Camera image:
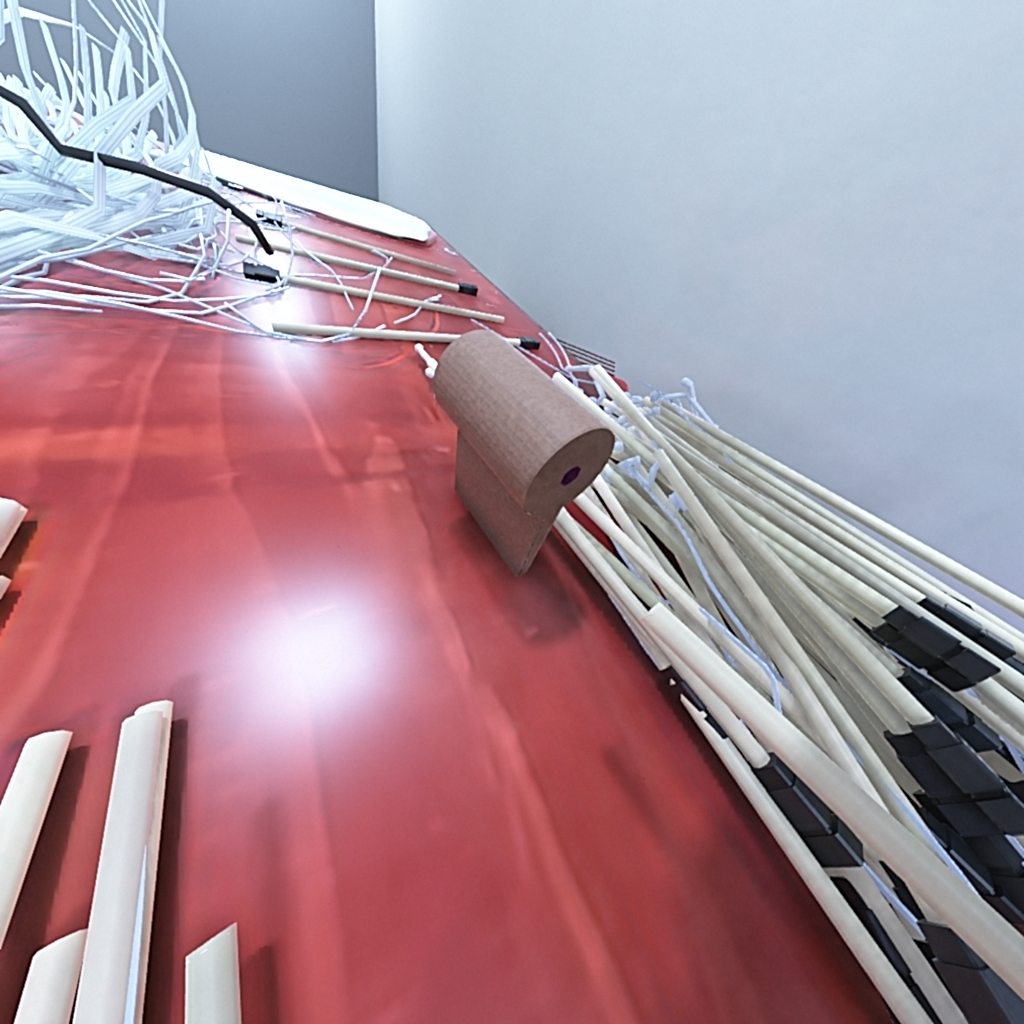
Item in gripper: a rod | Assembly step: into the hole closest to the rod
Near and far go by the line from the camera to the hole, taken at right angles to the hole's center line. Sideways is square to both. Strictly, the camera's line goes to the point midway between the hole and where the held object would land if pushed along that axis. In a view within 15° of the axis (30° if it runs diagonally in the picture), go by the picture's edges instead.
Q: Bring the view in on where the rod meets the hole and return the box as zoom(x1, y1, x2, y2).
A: zoom(460, 380, 800, 720)
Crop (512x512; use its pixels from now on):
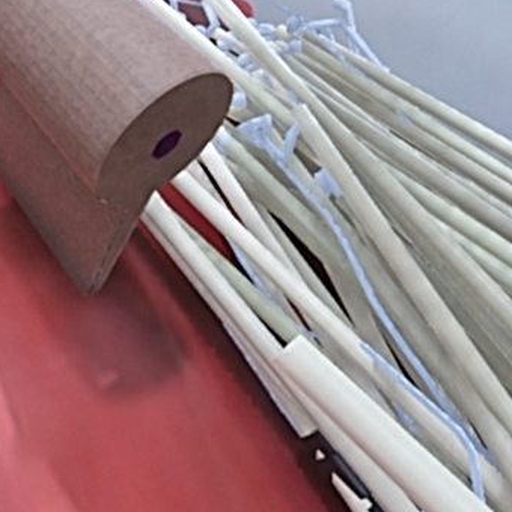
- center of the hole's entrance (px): [166, 144]
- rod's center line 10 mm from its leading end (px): [358, 416]
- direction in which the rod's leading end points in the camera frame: [-0.59, -0.62, 0.52]
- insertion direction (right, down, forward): [-0.55, -0.70, 0.44]
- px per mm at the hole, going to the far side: 2.4
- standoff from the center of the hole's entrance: 35.1 mm
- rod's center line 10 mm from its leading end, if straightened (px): [351, 420]
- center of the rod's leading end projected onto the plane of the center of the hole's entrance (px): [121, 161]
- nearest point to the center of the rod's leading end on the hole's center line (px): [330, 312]
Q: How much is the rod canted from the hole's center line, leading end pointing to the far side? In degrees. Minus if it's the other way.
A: 4
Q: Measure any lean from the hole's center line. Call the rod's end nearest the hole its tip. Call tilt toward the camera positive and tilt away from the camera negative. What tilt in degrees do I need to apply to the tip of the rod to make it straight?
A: +4°
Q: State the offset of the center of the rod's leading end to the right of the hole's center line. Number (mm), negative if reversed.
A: -7.3
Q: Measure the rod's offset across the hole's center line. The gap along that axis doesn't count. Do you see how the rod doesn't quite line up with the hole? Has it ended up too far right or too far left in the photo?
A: It's ended up too far left.
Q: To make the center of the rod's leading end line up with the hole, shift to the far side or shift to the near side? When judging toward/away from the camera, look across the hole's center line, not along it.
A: far side
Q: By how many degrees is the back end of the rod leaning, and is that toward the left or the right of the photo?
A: 6°, toward the right.
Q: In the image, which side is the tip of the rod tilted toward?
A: Left
